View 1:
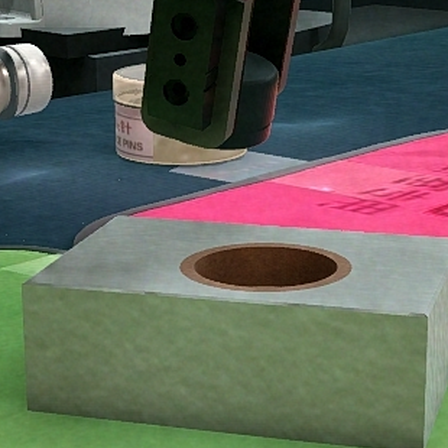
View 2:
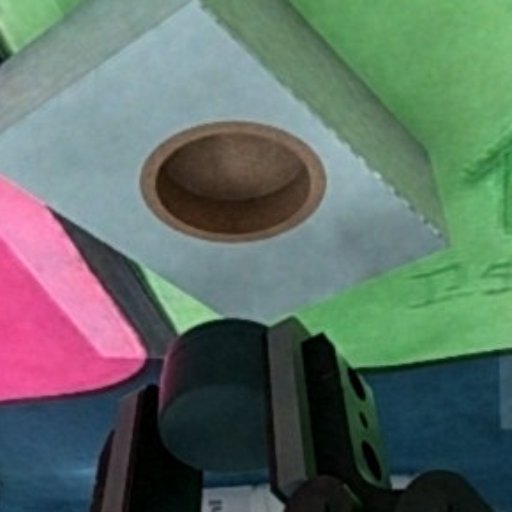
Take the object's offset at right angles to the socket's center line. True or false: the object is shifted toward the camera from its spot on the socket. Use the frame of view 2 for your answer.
False

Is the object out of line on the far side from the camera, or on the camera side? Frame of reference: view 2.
On the far side from the camera, 24 mm.

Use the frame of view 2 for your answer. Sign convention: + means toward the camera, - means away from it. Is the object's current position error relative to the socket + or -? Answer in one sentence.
The error is -.

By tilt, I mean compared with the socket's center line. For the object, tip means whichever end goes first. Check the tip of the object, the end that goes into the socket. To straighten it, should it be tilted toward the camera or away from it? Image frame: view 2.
Toward the camera
